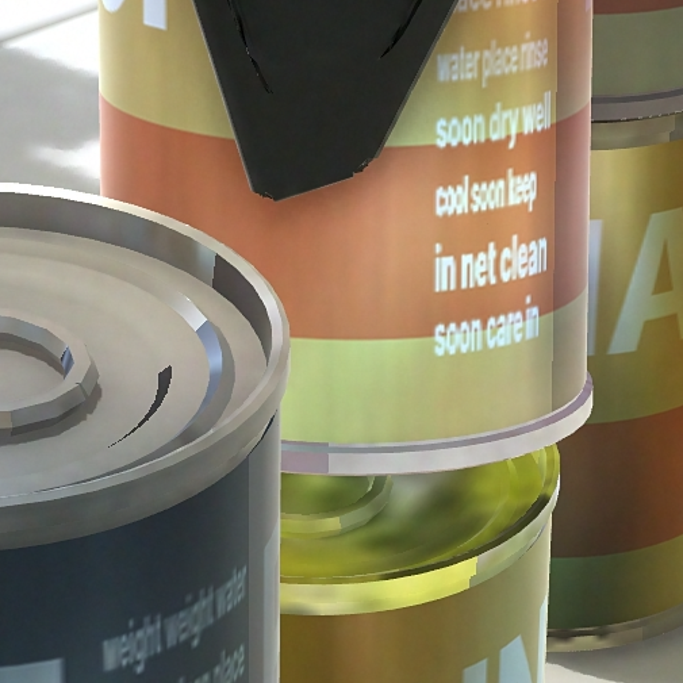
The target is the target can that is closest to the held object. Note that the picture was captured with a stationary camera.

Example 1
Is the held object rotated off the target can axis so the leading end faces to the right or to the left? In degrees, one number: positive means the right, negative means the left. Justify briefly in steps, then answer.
Leading end at (344, 400)
20 mm back along its center line: (347, 221)
If it were straight, that would be at (347, 235)
The difference has a component of 0.7 px to the left
At about 9.38 px/mm, that's 0.7 / 9.38 = 0.1 mm
Its top leans asin(0.1 / 20) = 0° that way
So: 0
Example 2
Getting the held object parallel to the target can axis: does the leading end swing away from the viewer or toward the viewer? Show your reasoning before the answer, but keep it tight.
Leading end at (344, 400)
20 mm back along its center line: (347, 221)
If it were straight, that would be at (347, 235)
The difference has a component of 17.6 px away from the viewer
At about 4.26 px/mm, that's 17.6 / 4.26 = 4.1 mm
Its top leans asin(4.1 / 20) = 12° that way, so its leading end points toward the viewer
So: away
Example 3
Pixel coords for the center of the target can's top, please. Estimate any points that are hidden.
(313, 453)
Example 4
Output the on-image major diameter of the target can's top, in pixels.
492
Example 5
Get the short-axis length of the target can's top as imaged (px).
245
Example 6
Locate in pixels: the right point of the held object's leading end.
(592, 404)
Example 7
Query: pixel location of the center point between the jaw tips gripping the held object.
(360, 90)
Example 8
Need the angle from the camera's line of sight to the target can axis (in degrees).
60
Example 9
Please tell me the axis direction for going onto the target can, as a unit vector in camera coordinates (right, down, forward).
[-0.01, 0.88, 0.47]
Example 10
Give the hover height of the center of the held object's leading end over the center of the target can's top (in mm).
6.4
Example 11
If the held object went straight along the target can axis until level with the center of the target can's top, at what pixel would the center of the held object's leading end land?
(343, 451)
